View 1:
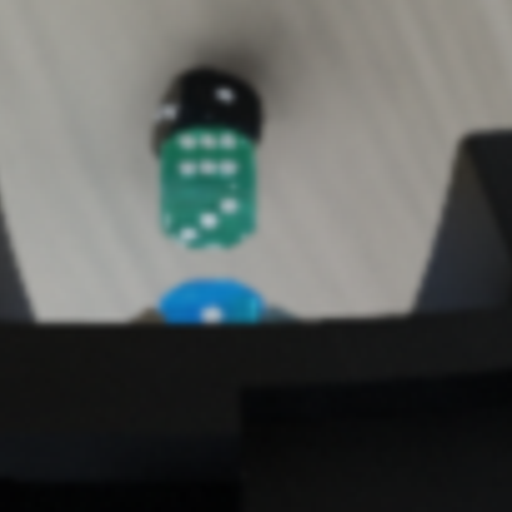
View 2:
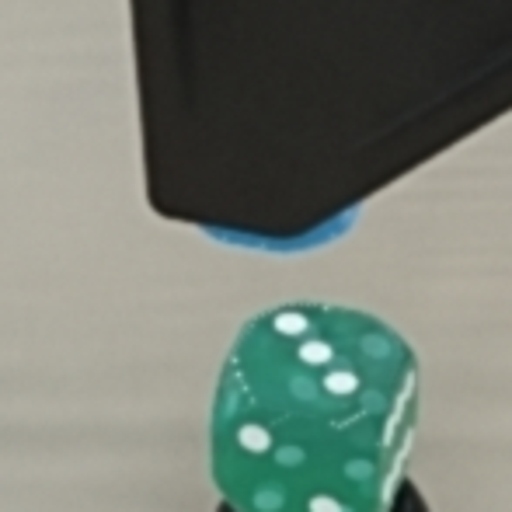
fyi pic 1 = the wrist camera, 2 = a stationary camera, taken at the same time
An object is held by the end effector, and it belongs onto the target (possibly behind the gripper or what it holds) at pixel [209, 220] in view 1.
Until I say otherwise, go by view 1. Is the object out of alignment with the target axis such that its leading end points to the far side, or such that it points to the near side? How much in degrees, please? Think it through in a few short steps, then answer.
If it were straight, the object would be seen about 49° from end-on
It's seen about 50° from end-on
Its tail end leans 50 - 49 = 1° to the far side, so its leading end points to the near side
Answer: 1° to the near side
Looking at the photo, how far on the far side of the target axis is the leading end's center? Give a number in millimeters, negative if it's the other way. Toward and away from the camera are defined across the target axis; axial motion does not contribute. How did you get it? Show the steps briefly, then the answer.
View 1: leading end at (210, 308), target at (209, 220)
View 2: leading end at (275, 201), target at (315, 352)
Let g be the gap along the axis, d the offset away from view 1's camera, and s the offset to the right in view 1
s ≈ -0.1 mm
In view 1 it looks 12.6 mm out along the axis: 0.7 g + 0.71 d = 12.6
In view 2 it looks -3.2 mm across the axis (right is positive): -0.96 d - 0.27 s = -3.2
Solving: g = 14.6 mm, d = 3.4 mm
Answer: 3.4
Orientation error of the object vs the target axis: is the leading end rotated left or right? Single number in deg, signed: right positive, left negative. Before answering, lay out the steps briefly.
Leading end at (210, 308)
10 mm back along its center line: (212, 363)
If it were straight, that would be at (212, 362)
The difference has a component of 0.1 px left
At about 7.68 px/mm, that's 0.1 / 7.68 = 0.0 mm
Its tail end leans asin(0.0 / 10) = 0° that way
Answer: 0
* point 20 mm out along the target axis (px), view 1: (212, 322)
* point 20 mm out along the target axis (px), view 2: (317, 154)
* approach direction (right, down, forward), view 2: [-0.06, 0.74, 0.67]
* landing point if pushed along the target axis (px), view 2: (275, 344)
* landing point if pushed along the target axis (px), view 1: (208, 236)
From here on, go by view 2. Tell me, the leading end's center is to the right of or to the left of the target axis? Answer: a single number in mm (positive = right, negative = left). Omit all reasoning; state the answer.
-3.2
